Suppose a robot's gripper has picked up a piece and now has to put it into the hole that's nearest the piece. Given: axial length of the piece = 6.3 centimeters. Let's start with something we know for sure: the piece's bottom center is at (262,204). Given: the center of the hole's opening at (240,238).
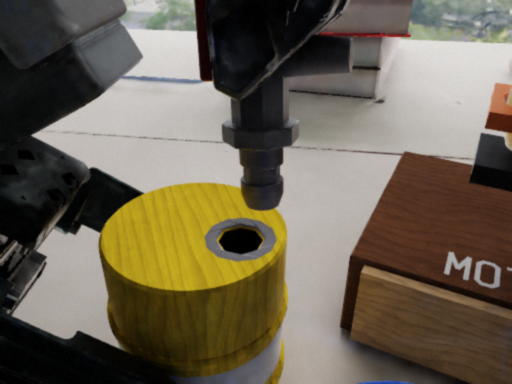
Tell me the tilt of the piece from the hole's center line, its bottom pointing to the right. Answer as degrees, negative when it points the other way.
2
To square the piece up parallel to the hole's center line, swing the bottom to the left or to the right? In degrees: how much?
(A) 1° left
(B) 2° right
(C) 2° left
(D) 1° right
C
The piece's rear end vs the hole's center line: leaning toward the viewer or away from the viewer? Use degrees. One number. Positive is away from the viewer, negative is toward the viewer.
9
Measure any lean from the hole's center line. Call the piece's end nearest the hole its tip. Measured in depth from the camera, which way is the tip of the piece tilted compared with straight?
Toward the camera
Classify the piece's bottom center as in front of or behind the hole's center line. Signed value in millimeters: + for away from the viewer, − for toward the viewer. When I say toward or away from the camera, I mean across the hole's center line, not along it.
-6
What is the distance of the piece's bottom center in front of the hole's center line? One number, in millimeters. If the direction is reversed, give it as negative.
6
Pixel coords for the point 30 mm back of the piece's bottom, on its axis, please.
(259,98)
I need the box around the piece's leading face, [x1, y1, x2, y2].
[244, 196, 280, 212]
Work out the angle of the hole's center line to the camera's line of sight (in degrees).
53°
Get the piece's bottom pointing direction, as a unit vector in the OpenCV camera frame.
[0.03, 0.92, 0.39]
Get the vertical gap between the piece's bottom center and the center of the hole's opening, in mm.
17 mm
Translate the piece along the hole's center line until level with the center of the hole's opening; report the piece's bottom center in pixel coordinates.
(261,250)
